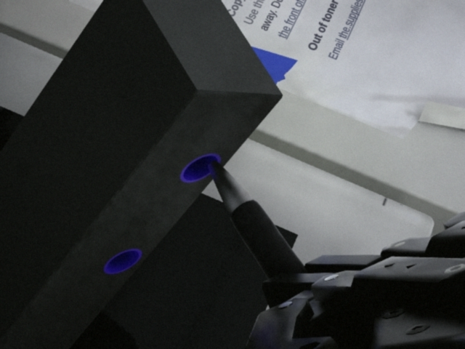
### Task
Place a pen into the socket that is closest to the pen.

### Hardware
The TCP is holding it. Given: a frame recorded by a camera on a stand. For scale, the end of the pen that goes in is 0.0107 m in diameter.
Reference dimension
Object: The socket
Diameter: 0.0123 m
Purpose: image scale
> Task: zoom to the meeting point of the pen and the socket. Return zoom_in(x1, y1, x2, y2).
zoom_in(140, 120, 300, 280)
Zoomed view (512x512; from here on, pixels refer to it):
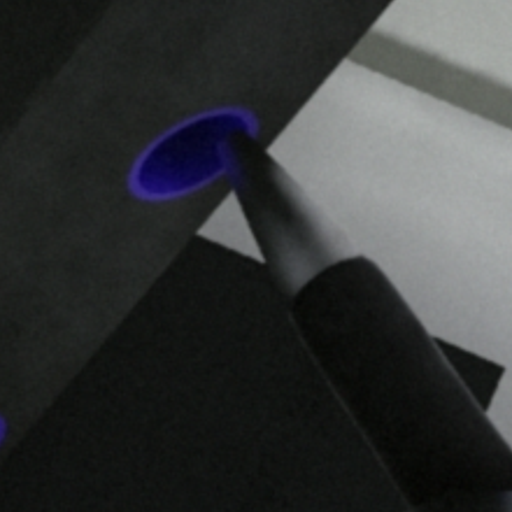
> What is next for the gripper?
Swing the pen's back end 3° to the left, pivoting on its leading end. Shift the pen 0.0039 m to the left and 0.0039 m away from the viewer. Then guide it straight in.
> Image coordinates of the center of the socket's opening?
[193, 154]
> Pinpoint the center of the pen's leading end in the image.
[231, 140]
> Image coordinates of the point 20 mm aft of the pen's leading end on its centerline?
[336, 295]
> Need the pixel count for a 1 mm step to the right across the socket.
10.0
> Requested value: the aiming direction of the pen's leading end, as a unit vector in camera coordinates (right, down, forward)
[-0.51, -0.75, 0.41]
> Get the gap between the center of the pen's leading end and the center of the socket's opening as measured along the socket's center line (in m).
0.0028
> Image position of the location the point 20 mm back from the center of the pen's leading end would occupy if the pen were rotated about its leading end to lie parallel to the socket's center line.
[326, 299]
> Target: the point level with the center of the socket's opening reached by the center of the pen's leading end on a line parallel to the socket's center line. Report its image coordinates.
[218, 118]
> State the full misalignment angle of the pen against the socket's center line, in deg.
3
